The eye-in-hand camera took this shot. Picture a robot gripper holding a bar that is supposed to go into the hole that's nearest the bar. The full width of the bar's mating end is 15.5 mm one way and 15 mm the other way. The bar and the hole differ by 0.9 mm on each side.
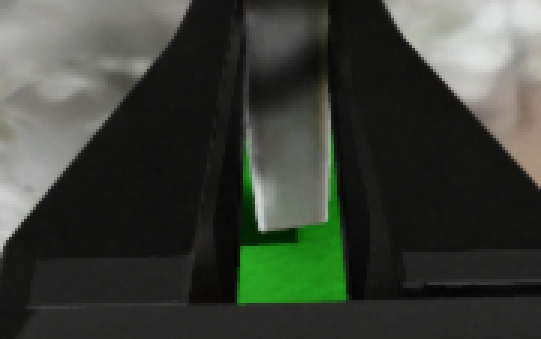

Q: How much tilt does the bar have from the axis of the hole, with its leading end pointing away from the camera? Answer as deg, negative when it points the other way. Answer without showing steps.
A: -1

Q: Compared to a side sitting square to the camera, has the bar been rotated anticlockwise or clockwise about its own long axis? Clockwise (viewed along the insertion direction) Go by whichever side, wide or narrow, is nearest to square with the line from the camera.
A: Anticlockwise

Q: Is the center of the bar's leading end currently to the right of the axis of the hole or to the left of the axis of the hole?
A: Right

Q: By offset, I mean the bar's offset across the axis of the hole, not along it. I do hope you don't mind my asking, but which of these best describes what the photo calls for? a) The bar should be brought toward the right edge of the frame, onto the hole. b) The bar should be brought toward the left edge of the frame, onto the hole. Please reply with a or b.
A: b

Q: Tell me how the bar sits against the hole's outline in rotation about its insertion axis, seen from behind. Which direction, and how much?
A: Counterclockwise, 7 degrees

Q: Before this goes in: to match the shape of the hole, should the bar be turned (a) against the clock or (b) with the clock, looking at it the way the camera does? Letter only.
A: b
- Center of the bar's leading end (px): (288,198)
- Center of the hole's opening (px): (262,209)
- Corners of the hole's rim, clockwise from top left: (224,177), (298,173), (302,243), (225,247)
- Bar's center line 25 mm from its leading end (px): (285,135)
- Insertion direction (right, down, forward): [0.01, 0.61, 0.79]
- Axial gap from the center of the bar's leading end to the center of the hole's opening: 4.7 mm
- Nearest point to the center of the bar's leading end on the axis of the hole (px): (261,199)
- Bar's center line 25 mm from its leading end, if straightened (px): (286,137)
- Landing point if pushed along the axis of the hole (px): (288,208)
